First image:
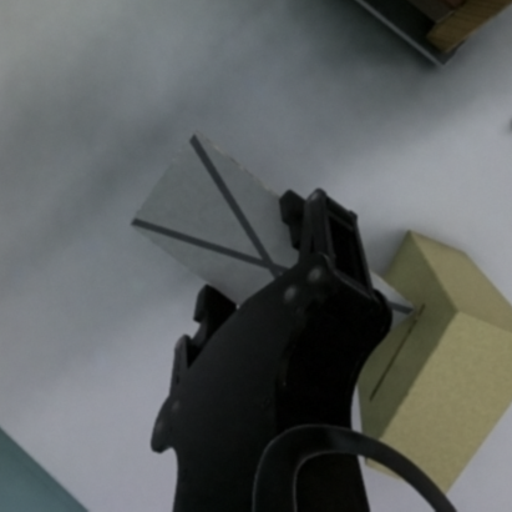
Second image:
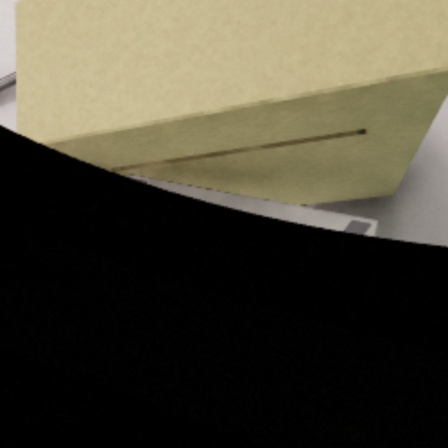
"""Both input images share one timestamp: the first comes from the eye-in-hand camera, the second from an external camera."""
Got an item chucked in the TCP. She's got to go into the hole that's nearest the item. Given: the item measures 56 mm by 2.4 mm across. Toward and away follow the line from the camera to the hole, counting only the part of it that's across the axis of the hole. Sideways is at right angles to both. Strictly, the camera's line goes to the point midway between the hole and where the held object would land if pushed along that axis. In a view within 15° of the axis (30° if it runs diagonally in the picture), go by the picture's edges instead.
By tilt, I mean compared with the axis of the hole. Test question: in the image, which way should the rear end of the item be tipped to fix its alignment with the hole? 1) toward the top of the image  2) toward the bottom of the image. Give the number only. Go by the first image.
2
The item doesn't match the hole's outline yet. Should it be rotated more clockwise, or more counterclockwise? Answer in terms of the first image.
It should be rotated more counterclockwise.
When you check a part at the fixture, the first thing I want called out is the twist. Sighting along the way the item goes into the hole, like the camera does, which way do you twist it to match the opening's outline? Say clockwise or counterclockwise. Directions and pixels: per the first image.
counterclockwise
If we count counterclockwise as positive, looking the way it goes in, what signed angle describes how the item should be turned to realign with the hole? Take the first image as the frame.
4.6°
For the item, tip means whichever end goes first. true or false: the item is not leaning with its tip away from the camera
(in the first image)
false
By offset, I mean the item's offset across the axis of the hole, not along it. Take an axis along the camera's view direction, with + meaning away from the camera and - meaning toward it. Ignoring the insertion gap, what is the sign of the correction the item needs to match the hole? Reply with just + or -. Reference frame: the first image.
-
